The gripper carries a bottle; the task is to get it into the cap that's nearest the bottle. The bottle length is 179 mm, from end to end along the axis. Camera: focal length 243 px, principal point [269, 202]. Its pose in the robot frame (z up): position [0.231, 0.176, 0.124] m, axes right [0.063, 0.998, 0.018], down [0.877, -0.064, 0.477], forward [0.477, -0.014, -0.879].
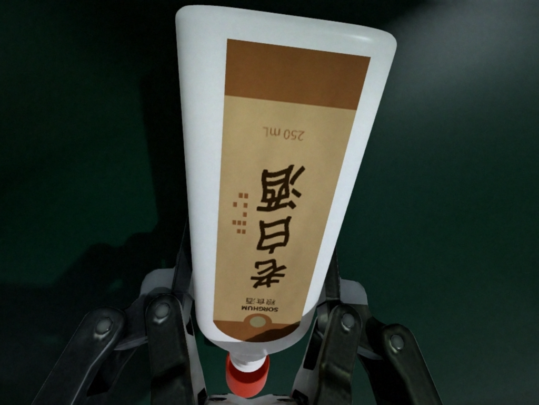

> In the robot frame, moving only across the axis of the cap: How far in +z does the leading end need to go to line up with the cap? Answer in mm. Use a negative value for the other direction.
2
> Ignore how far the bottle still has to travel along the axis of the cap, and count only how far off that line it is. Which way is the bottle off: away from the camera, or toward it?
away
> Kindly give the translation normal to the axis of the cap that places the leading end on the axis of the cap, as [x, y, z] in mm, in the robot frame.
[0.1, 0.4, 2.4]
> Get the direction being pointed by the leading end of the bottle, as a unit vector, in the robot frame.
[0.99, -0.17, -0.03]
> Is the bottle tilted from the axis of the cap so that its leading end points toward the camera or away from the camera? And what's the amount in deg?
Away, 2 degrees
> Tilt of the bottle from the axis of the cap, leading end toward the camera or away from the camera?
Away
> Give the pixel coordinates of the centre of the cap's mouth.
[248, 360]
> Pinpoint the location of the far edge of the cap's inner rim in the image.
[250, 340]
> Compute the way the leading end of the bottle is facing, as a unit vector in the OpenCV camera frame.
[-0.11, 0.86, 0.50]
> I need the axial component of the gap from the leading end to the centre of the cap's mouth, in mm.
3 mm
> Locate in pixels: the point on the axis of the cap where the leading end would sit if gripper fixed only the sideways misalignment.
[248, 357]
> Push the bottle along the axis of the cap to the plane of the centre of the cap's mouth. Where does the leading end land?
[247, 356]
